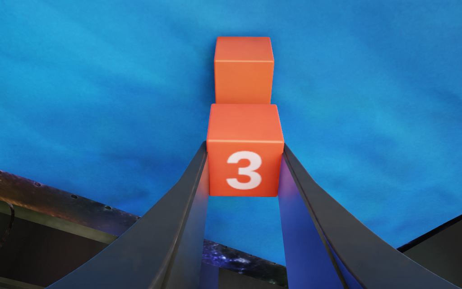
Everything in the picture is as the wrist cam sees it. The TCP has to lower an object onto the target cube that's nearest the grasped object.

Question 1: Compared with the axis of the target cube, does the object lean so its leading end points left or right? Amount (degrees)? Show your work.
Leading end at [243, 130]
20 mm back along its center line: [243, 156]
If it were straight, that would be at [243, 159]
The difference has a component of 0.4 px right
At about 2.33 px/mm, that's 0.4 / 2.33 = 0.2 mm
Its tail end leans asin(0.2 / 20) = 1° that way, so its leading end points left
=> left, 1°
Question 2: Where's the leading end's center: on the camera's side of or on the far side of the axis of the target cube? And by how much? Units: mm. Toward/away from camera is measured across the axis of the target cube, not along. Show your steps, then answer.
Leading end at [243, 130], target cube at [243, 87]
Gap along the axis ≈ 24.5 mm
Pushed straight on, it lands at [242, 102]
Its miss has a component of 15.0 px away from the camera
Scale that way ≈ 1.63 px/mm
Offset = 15.0 / 1.63 = 9.2 mm
=> far side, 9.2 mm
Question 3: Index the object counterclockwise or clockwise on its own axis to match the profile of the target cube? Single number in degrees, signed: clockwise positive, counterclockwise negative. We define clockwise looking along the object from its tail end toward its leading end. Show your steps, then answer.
Across its leading end, its midline runs from [211, 130] to [274, 131]
Matched to the target cube, that would run from [211, 130] to [274, 131]
So it's rolled about 0°
=> 0
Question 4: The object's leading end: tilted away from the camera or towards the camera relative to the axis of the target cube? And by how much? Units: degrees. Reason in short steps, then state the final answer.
If it were straight, the object would be seen about 38° from end-on
It's seen about 33° from end-on
Its tail end leans 38 - 33 = 5° towards the camera, so its leading end points away from the camera
=> away, 5°
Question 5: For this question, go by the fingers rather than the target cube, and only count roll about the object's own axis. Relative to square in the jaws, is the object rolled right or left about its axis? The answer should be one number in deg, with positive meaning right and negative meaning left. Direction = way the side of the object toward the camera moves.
0
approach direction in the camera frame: [0.02, -0.66, 0.76]
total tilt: 5°
